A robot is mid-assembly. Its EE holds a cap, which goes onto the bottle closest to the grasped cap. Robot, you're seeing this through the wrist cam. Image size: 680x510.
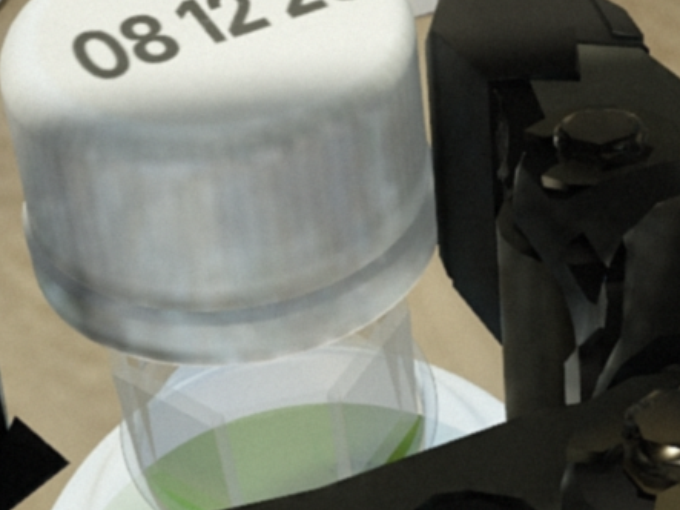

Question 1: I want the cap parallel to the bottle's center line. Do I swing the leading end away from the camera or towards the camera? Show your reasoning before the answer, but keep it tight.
If it were straight, the cap would be seen about 39° from end-on
It's seen about 50° from end-on
Its top leans 50 - 39 = 11° away from the camera, so its leading end points towards the camera
Final answer: away

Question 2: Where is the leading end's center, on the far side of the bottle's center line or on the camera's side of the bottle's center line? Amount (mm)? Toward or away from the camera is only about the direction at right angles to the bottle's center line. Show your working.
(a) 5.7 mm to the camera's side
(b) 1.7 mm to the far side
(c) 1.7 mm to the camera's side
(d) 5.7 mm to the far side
Leading end at (239, 240), bottle at (251, 292)
Gap along the axis ≈ 9.1 mm
Pushed straight on, it lands at (252, 308)
Its miss has a component of 15.8 px towards the camera
Scale that way ≈ 9.57 px/mm
Offset = 15.8 / 9.57 = 1.7 mm
Final answer: c
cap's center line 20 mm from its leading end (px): (207, 31)
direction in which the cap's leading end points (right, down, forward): [0.06, 0.77, 0.63]
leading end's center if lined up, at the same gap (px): (239, 224)
